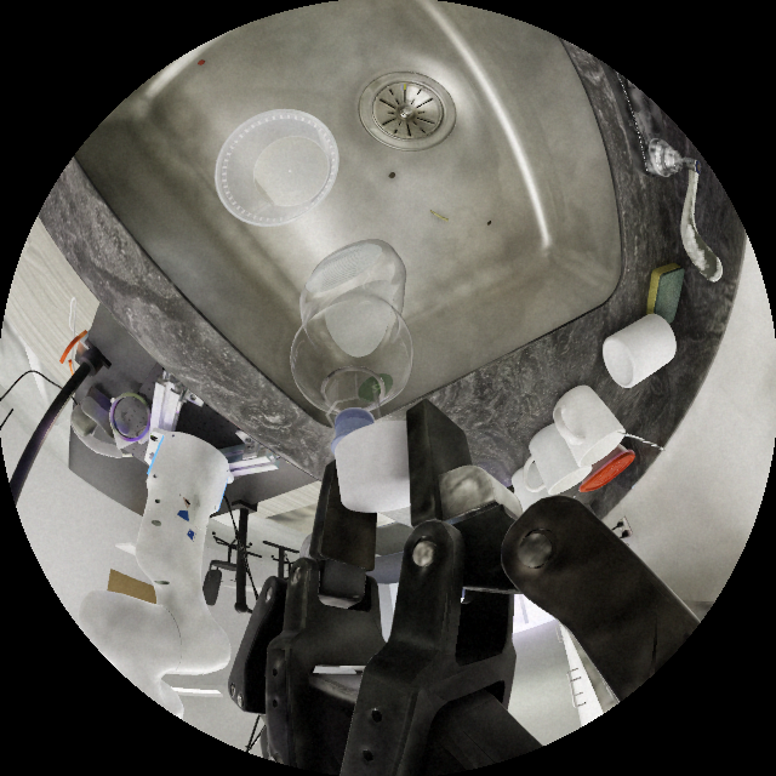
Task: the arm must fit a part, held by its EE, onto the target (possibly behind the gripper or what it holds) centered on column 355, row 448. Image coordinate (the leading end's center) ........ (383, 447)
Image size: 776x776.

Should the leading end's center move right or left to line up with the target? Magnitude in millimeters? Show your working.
Leading end at (383, 447), target at (355, 448)
Gap along the axis ≈ 13.4 mm
Pushed straight on, it lands at (379, 417)
Its miss has a component of 26.1 px right
Scale that way ≈ 2.6 px/mm
Offset = 26.1 / 2.6 = 10.0 mm
=> 10.0 mm left
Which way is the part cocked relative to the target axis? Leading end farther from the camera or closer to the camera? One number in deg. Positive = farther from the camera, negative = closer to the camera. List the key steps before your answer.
If it were straight, the part would be seen about 55° from end-on
It's seen about 63° from end-on
Its rear end leans 63 - 55 = 8° farther from the camera, so its leading end points closer to the camera
=> -8
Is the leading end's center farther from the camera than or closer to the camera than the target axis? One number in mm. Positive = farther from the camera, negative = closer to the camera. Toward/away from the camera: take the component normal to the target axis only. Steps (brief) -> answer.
Leading end at (383, 447), target at (355, 448)
Gap along the axis ≈ 13.4 mm
Pushed straight on, it lands at (379, 417)
Its miss has a component of 29.1 px closer to the camera
Scale that way ≈ 1.6 px/mm
Offset = 29.1 / 1.6 = 18.2 mm
=> -18.2
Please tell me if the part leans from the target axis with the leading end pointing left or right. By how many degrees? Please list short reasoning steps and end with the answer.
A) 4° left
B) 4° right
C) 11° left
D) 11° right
Leading end at (383, 447)
10 mm back along its center line: (389, 475)
If it were straight, that would be at (387, 473)
The difference has a component of 2.4 px right
At about 3.25 px/mm, that's 2.4 / 3.25 = 0.7 mm
Its rear end leans asin(0.7 / 10) = 4° that way, so its leading end points left
=> A
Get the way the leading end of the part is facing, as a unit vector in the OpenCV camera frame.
[-0.19, -0.75, 0.63]
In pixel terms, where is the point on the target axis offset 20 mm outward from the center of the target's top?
(358, 492)
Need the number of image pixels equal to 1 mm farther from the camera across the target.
1.4
